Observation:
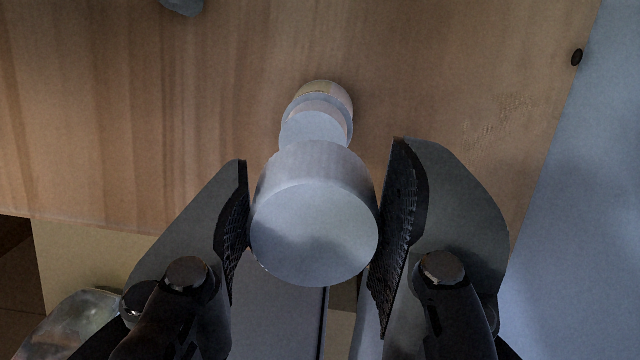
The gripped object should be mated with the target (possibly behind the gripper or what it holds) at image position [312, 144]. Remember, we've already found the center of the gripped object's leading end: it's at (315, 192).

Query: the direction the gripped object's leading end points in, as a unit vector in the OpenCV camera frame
[0.01, -0.48, 0.88]
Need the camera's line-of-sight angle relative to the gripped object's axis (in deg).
31°
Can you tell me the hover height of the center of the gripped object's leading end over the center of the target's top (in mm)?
68 mm
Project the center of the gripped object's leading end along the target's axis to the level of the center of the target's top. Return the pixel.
(327, 131)
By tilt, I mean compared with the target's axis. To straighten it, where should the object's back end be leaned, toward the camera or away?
It should be leaned toward the camera.
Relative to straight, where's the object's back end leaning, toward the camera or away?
It's leaning away from the camera.
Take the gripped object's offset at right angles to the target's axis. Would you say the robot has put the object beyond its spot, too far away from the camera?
No
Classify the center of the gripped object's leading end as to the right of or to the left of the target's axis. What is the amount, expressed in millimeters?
Right, 6 mm
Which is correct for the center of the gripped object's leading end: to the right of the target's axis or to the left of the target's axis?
Right
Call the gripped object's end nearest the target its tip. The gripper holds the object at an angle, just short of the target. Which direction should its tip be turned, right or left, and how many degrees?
Right, 5 degrees
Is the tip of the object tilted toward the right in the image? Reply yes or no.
no
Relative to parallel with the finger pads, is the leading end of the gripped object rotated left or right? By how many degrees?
0°
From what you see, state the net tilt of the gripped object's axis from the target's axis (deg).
7°
